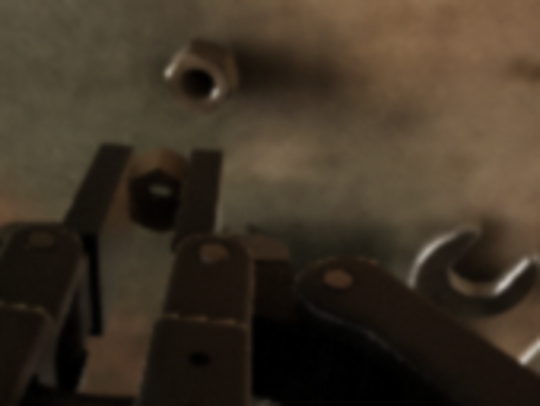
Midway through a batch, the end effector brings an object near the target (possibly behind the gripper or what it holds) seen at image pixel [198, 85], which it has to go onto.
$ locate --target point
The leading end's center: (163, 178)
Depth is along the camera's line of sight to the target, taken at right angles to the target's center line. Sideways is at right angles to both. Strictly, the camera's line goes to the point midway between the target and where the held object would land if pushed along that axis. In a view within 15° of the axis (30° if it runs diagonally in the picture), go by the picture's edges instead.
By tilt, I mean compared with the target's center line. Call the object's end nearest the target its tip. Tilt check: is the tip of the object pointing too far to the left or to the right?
left

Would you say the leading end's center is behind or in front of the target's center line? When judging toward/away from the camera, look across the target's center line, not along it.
behind

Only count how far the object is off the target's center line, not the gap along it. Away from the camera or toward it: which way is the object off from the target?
away
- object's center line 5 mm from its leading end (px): (160, 192)
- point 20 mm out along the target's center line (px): (176, 131)
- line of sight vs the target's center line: 32°
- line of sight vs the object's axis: 36°
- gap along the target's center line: 26.0 mm
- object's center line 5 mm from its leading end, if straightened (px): (157, 192)
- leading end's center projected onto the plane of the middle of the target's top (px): (193, 114)
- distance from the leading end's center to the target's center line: 8.1 mm
